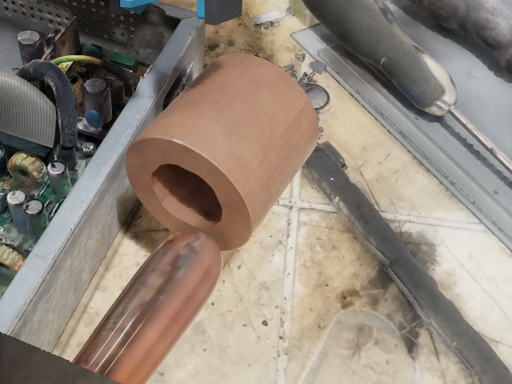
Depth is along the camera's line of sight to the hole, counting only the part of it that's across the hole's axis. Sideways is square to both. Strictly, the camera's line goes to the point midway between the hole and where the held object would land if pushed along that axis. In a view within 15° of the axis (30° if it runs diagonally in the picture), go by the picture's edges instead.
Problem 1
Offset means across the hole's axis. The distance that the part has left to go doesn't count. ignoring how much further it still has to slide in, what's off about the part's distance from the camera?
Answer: it's too far

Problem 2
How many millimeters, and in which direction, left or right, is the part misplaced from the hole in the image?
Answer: 14.6 mm, right

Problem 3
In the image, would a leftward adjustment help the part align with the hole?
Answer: Yes
